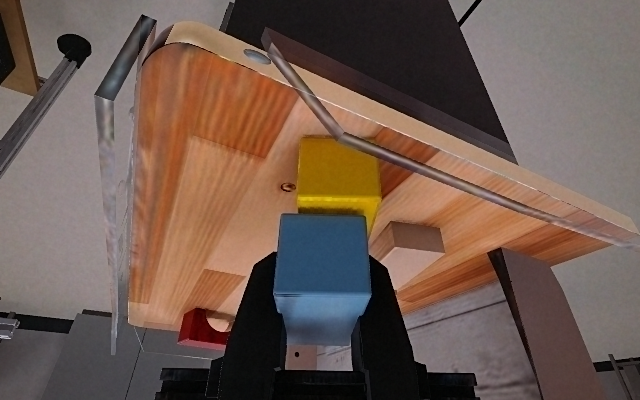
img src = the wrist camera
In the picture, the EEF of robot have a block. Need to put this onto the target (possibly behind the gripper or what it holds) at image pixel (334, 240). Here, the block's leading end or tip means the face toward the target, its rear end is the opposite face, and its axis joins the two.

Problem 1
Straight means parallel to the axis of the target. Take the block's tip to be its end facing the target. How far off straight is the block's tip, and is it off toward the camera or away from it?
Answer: 3°, away from the camera
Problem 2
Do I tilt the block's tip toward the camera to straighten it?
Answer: Yes.
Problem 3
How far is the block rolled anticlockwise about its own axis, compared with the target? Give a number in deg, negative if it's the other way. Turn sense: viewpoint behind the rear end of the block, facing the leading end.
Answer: -1
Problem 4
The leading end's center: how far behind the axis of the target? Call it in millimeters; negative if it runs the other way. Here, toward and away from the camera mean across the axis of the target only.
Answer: +5.1
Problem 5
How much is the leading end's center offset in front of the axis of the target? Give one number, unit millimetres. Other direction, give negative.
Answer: -5.1
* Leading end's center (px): (320, 254)
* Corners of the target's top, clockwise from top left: (295, 197), (383, 199), (361, 269), (300, 268)
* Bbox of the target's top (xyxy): [295, 197, 383, 269]
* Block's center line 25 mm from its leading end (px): (320, 315)
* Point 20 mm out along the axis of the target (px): (334, 288)
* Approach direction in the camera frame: [0.02, -0.83, 0.56]
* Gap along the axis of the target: 3.8 mm
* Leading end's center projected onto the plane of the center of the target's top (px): (320, 245)
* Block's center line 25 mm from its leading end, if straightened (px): (319, 316)
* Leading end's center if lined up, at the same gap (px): (334, 248)
